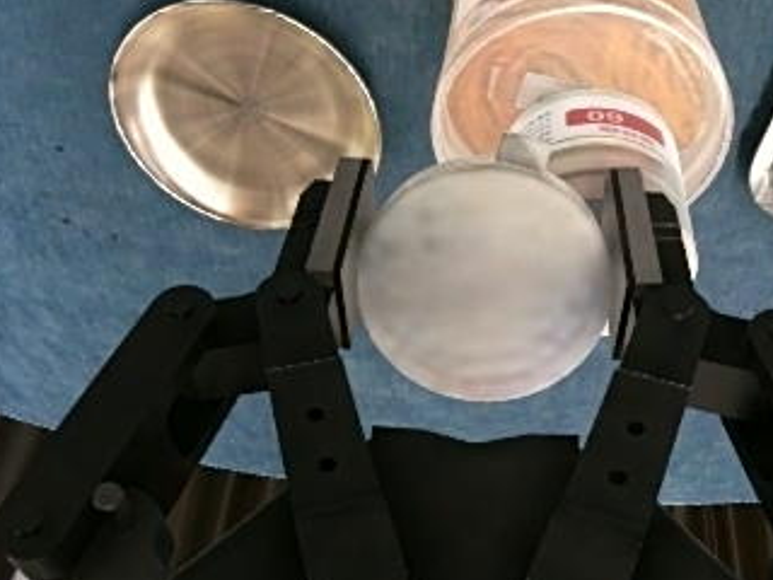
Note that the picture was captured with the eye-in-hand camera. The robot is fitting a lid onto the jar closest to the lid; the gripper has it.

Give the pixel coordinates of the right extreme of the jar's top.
(697, 271)

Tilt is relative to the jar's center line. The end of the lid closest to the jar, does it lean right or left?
It leans left.

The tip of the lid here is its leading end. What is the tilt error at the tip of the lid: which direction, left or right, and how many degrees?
Left, 2°

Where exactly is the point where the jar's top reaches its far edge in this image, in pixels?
(591, 337)

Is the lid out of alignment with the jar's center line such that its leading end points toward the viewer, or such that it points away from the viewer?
Away

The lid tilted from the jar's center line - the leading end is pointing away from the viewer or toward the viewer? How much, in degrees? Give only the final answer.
Away, 27°

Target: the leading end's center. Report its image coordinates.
(485, 273)

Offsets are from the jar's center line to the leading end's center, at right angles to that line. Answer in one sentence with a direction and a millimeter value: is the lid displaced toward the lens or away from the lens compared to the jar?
It is displaced 15.3 mm toward the lens.

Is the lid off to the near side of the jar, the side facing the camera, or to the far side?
near

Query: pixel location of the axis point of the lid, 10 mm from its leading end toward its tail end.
(484, 290)

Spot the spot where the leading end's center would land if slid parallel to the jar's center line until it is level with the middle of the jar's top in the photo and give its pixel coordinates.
(489, 228)

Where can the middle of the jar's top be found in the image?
(595, 274)
